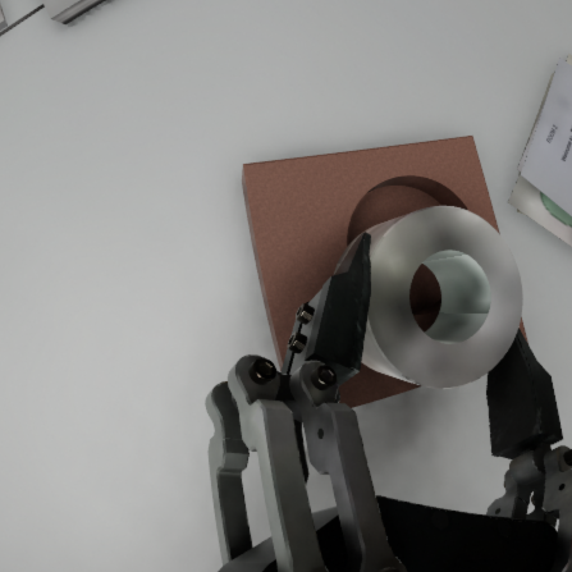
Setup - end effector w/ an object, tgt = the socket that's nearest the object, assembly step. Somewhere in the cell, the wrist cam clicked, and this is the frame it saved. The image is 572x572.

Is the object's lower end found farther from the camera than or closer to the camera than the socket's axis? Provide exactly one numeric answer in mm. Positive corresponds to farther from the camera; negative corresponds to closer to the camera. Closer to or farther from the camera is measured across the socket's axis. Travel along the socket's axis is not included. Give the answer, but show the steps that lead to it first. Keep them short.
Leading end at [406, 298], socket at [416, 243]
Gap along the axis ≈ 24.2 mm
Pushed straight in, it lands at [387, 298]
Its miss has a component of 39.4 px closer to the camera
Scale that way ≈ 2.09 px/mm
Offset = 39.4 / 2.09 = 18.9 mm
Answer: -18.9
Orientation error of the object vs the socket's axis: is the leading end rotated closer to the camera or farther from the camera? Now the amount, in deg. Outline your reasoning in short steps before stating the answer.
If it were straight, the object would be seen about 21° from end-on
It's seen about 28° from end-on
Its back end leans 28 - 21 = 7° farther from the camera, so its leading end points closer to the camera
Answer: Closer, 7°
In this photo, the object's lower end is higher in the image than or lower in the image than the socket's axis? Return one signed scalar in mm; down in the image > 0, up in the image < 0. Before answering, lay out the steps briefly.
Leading end at [406, 298], socket at [416, 243]
Gap along the axis ≈ 24.2 mm
Pushed straight in, it lands at [387, 298]
Its miss has a component of 48.5 px down in the image
Scale that way ≈ 2.2 px/mm
Offset = 48.5 / 2.2 = 22.0 mm
Answer: 22.0
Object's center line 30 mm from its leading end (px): [448, 297]
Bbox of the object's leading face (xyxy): [330, 220, 472, 376]
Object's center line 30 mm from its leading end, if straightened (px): [438, 296]
